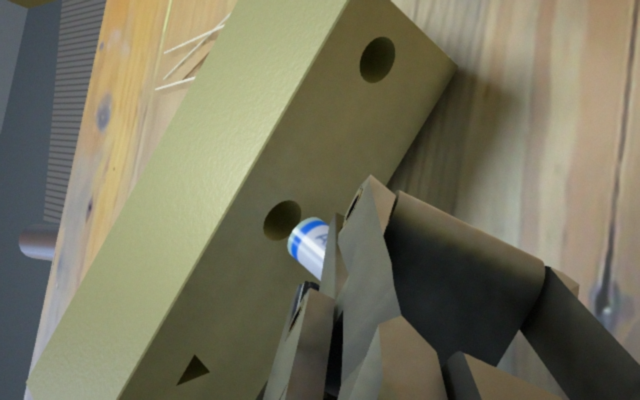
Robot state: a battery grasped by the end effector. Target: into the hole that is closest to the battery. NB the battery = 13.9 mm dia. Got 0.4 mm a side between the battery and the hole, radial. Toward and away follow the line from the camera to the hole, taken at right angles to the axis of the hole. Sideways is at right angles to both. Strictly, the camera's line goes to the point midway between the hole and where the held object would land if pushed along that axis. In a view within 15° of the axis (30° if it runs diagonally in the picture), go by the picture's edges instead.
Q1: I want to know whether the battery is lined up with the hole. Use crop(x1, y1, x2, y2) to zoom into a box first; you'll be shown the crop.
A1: crop(210, 150, 330, 270)
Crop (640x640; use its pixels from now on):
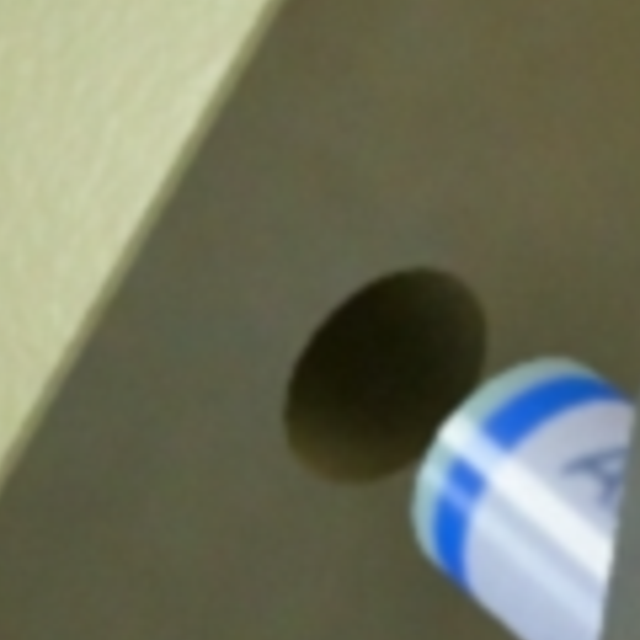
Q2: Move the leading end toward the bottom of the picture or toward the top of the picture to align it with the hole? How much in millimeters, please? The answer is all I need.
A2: Down, 0.7 mm
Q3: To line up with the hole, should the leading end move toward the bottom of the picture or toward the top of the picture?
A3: Down
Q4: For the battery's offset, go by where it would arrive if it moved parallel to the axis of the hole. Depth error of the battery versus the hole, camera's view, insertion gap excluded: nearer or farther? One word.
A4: nearer
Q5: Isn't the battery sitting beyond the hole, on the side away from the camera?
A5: No
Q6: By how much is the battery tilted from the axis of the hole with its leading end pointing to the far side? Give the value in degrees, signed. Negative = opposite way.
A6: -1
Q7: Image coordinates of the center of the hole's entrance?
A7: (387, 377)
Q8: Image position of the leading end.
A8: (508, 462)
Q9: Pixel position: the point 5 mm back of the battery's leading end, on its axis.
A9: (561, 507)
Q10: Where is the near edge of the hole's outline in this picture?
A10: (321, 323)
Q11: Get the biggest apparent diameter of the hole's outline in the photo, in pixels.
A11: 246 px
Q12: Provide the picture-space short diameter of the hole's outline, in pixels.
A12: 166 px
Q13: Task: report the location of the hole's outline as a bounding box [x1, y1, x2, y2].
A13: [283, 268, 487, 484]
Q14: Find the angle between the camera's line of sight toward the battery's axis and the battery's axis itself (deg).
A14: 51 degrees
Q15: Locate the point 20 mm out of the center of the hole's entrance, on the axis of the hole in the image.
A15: (588, 545)
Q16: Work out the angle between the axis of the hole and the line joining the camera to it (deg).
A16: 47 degrees
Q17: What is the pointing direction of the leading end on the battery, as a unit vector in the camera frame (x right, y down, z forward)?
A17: [-0.61, -0.46, 0.65]
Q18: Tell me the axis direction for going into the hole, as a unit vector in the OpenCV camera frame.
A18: [-0.60, -0.45, 0.66]
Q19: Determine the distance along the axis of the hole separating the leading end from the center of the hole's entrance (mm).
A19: 14.3 mm
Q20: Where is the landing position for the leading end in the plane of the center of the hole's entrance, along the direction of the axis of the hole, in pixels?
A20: (367, 345)
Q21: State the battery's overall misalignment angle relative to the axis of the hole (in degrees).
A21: 1 degree
